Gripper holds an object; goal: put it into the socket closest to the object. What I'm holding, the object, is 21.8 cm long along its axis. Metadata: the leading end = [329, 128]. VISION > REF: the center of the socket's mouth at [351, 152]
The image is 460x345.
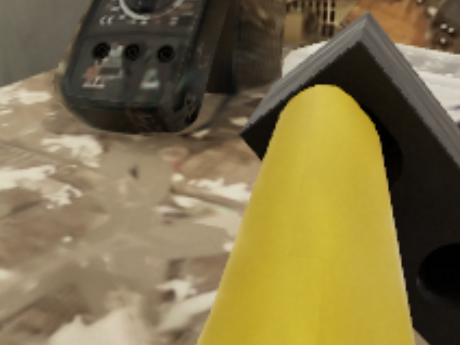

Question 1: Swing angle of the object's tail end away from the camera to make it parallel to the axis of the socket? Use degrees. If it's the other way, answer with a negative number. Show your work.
If it were straight, the object would be seen about 20° from end-on
It's seen about 21° from end-on
Its tail end leans 21 - 20 = 1° away from the camera, so its leading end points towards the camera
Final answer: -1

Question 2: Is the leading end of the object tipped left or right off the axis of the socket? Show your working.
Leading end at [329, 128]
30 mm back along its center line: [321, 229]
If it were straight, that would be at [302, 221]
The difference has a component of 20.3 px right
At about 9.53 px/mm, that's 20.3 / 9.53 = 2.1 mm
Its tail end leans asin(2.1 / 30) = 4° that way, so its leading end points left
Final answer: Left

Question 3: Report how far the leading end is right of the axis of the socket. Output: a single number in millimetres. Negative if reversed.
-3.9

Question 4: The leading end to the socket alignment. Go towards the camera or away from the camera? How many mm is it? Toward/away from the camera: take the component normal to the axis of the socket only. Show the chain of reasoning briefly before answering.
Leading end at [329, 128], socket at [351, 152]
Gap along the axis ≈ 2.6 mm
Pushed straight in, it lands at [331, 123]
Its miss has a component of 24.0 px towards the camera
Scale that way ≈ 6.13 px/mm
Offset = 24.0 / 6.13 = 3.9 mm
Final answer: 3.9 mm away

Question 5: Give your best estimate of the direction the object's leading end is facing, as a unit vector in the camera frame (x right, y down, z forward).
[-0.06, -0.38, 0.92]
